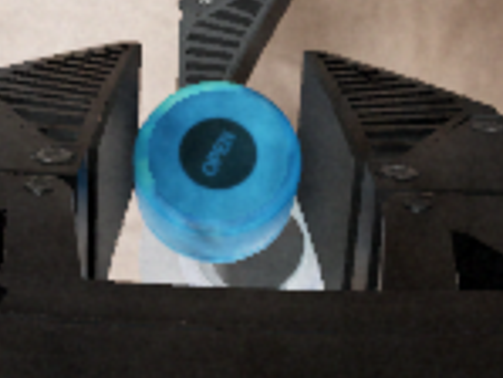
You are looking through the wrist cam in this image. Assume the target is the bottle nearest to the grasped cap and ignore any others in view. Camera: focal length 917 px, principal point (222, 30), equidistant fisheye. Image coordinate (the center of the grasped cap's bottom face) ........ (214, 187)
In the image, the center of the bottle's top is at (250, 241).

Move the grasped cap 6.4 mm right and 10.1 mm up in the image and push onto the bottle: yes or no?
No. That move goes the wrong way. Swing the grasped cap's rear end 8° left and 14° down in the image, pivoting on its leading end. Shift the grasped cap 6.4 mm right and 10.1 mm down in the image. Then guide it straight on.
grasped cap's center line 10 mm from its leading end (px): (216, 168)
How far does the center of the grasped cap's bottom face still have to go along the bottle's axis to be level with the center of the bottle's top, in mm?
Hard to tell when looking along the axis: about 0 to 11 mm. A look from the side would help.
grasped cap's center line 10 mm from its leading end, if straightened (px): (209, 181)
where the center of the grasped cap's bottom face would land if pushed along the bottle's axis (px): (218, 192)
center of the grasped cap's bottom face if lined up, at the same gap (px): (248, 239)
